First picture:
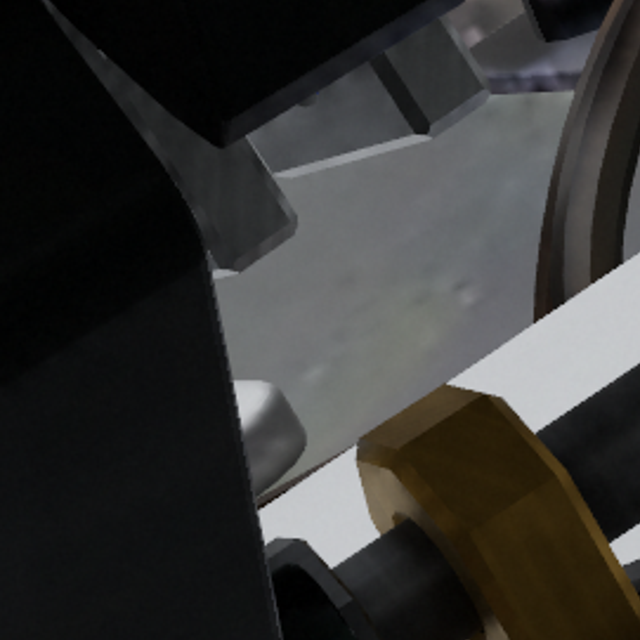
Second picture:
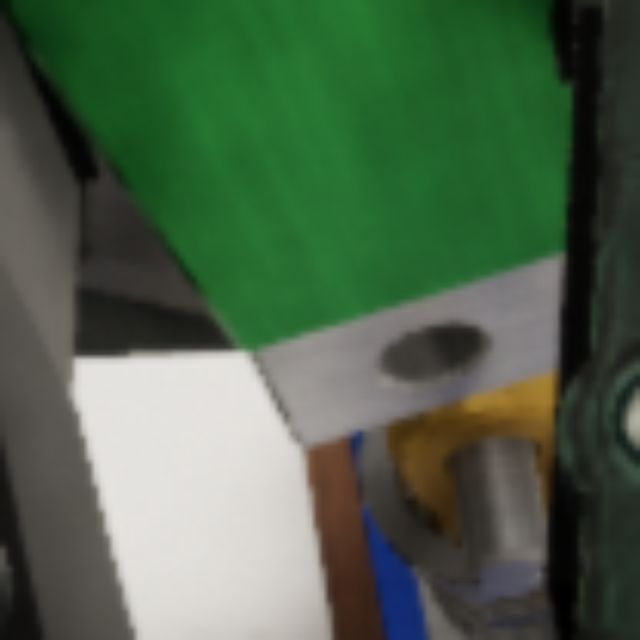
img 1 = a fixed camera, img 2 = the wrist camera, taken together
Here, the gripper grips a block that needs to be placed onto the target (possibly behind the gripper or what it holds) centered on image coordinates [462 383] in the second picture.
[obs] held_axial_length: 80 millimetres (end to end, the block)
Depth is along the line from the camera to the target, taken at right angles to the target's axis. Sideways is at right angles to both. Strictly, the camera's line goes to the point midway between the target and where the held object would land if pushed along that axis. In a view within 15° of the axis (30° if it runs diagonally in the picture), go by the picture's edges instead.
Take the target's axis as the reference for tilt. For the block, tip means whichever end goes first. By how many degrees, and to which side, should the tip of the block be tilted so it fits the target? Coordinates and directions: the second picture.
5° to the right
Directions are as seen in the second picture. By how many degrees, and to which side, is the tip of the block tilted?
5° to the left
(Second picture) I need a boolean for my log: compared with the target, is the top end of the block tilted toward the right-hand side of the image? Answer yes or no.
yes
